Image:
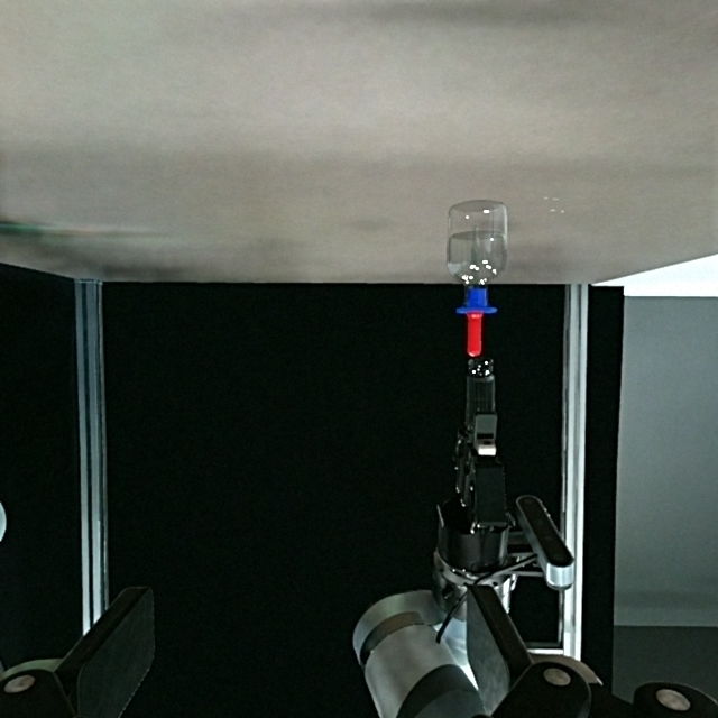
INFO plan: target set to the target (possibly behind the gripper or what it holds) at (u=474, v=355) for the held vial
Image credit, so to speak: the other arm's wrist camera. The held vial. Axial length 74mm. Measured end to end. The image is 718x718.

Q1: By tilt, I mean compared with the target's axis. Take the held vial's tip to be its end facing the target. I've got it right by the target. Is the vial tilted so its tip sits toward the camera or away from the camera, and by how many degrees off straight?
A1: Tip toward the camera, 17°

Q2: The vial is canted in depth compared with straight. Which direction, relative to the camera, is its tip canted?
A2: Toward the camera

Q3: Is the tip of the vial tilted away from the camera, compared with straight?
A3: No

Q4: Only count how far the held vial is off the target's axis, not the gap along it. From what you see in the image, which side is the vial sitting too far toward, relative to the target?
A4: The right
